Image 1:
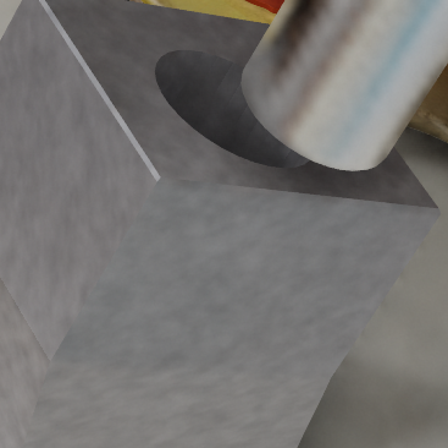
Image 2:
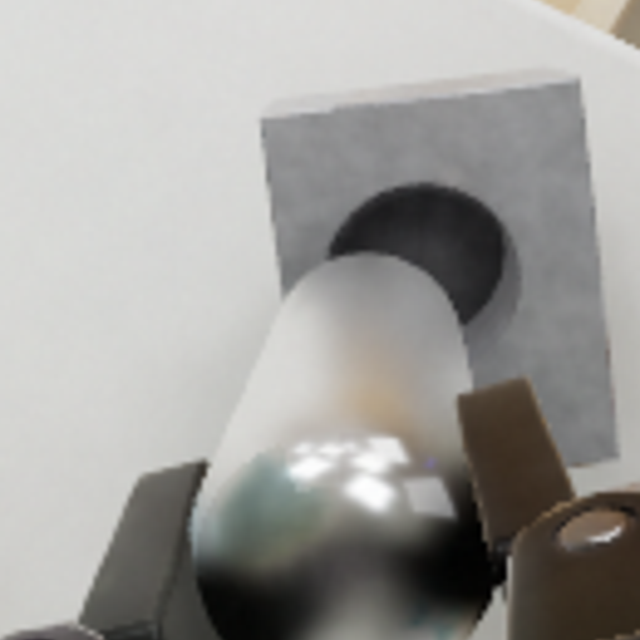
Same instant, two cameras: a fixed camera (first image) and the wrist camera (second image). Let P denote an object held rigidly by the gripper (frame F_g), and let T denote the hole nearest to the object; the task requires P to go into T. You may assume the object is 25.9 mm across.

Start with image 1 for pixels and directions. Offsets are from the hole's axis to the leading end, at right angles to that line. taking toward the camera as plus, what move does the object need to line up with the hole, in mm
-1 mm

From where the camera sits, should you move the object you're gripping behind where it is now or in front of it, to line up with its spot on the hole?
Behind

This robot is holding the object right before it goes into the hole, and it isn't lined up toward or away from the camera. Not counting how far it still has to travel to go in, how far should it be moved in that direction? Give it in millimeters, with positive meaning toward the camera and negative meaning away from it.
-1 mm

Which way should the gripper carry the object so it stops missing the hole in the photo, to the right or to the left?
It should carry it to the left.

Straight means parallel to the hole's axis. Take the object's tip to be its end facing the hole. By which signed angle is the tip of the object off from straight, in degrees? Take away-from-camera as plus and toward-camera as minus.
+2°

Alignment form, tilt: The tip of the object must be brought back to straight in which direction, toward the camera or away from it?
The tip must be brought back 2° toward the camera.

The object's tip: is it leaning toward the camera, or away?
away
